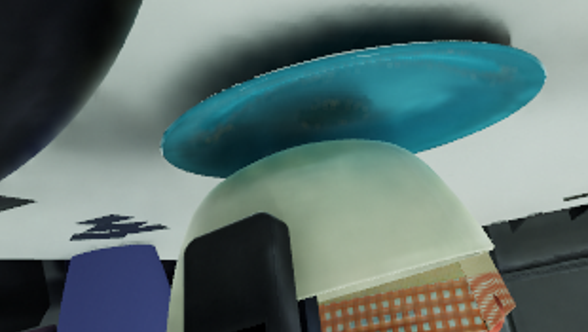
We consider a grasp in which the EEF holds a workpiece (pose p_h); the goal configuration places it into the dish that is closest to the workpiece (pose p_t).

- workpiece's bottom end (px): (298, 160)
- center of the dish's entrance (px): (355, 129)
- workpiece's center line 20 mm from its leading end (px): (317, 232)
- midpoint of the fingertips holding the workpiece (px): (246, 236)
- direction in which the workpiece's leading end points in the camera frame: [-0.26, -0.91, 0.32]
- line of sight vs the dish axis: 75°
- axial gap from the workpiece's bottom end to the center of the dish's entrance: 4 mm
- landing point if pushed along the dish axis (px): (295, 146)
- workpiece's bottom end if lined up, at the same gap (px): (358, 143)

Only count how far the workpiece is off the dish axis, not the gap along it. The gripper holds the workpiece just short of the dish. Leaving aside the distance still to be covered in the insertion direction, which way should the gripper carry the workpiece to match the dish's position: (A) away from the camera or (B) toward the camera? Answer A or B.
B

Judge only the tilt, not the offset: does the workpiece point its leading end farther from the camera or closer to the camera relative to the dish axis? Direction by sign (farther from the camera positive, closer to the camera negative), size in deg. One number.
1

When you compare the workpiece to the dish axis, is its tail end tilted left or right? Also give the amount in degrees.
5° right

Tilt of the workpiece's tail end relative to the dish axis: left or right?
right

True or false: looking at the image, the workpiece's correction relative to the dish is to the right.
True
